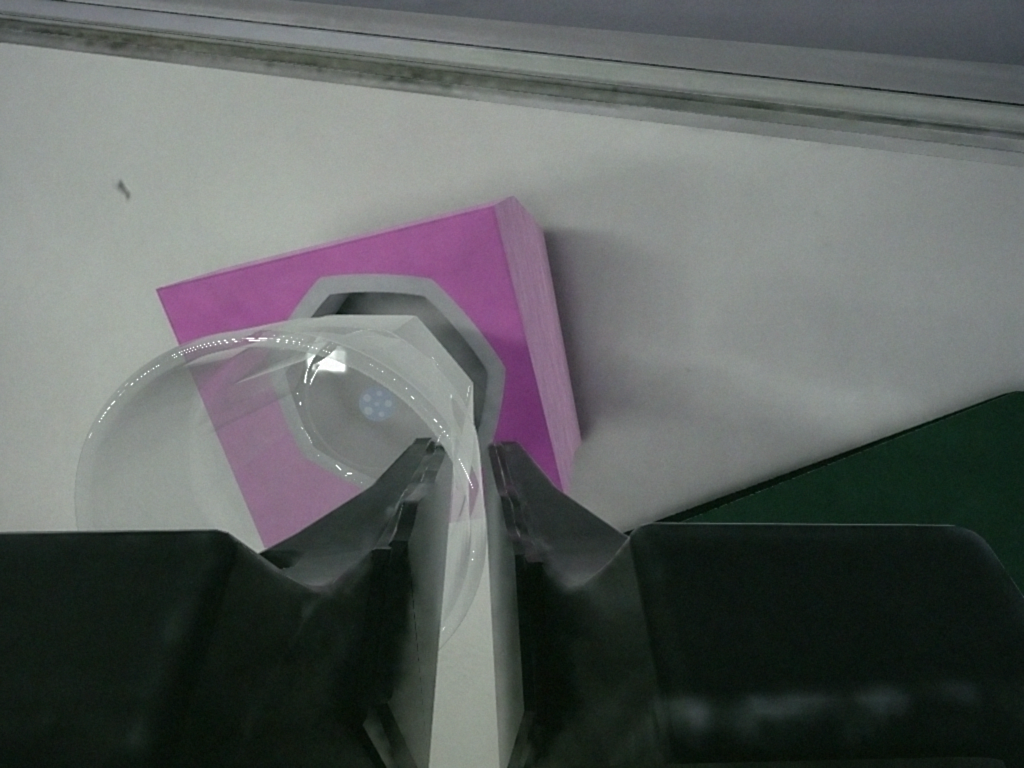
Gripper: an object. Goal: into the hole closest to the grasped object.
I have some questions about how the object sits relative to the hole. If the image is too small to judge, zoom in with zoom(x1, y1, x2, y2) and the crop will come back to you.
zoom(140, 160, 650, 670)
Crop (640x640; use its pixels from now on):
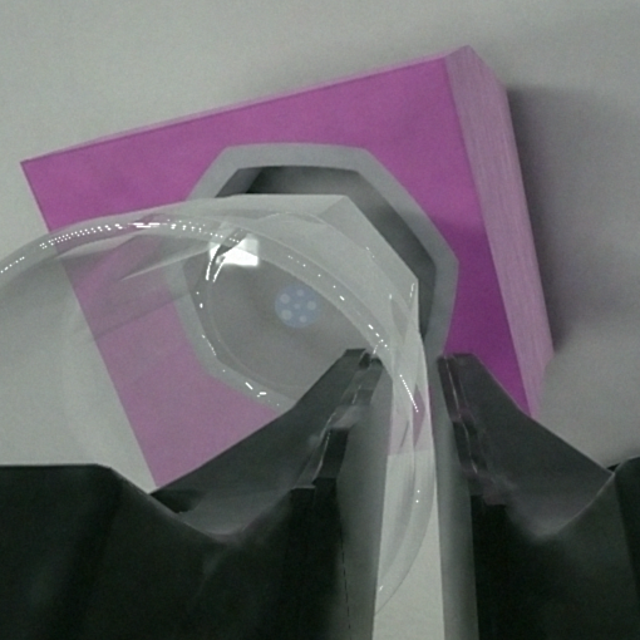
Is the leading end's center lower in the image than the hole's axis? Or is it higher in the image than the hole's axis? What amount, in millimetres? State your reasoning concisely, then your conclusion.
Leading end at (298,304), hole at (307,289)
Gap along the axis ≈ 8.9 mm
Pushed straight in, it lands at (309,292)
Its miss has a component of 3.1 px toward the bottom of the picture
Scale that way ≈ 3.31 px/mm
Offset = 3.1 / 3.31 = 0.9 mm
Answer: 0.9 mm lower
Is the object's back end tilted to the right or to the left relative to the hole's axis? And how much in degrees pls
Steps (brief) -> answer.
Leading end at (298,304)
50 mm back along its center line: (246,375)
If it were straight, that would be at (218,391)
The difference has a component of 28.6 px to the right
At about 4.47 px/mm, that's 28.6 / 4.47 = 6.4 mm
Its back end leans asin(6.4 / 50) = 7° that way, so its leading end points to the left
Answer: 7° right
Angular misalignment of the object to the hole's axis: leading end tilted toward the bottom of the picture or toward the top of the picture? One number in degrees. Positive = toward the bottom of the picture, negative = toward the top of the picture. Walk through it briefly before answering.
Leading end at (298,304)
50 mm back along its center line: (246,375)
If it were straight, that would be at (218,391)
The difference has a component of 17.2 px toward the top of the picture
At about 4.22 px/mm, that's 17.2 / 4.22 = 4.1 mm
Its back end leans asin(4.1 / 50) = 5° that way, so its leading end points toward the bottom of the picture
Answer: +5
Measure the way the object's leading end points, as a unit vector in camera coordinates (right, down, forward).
[0.02, -0.27, 0.96]
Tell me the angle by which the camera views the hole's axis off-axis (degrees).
29
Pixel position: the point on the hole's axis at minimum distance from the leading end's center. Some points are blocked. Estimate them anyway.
(296,301)
